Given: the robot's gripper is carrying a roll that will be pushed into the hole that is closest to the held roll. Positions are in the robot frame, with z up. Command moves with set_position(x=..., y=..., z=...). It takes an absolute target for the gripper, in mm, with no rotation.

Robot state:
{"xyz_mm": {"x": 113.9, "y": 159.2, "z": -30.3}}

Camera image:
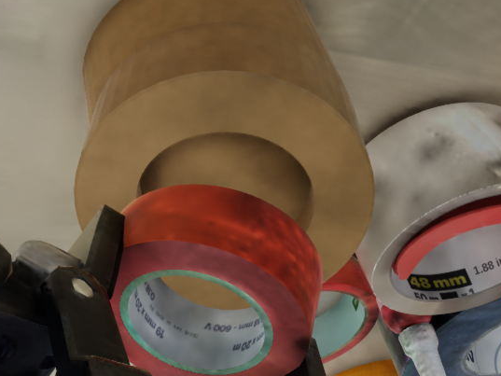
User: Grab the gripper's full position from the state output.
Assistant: {"x": 113.9, "y": 159.2, "z": -30.3}
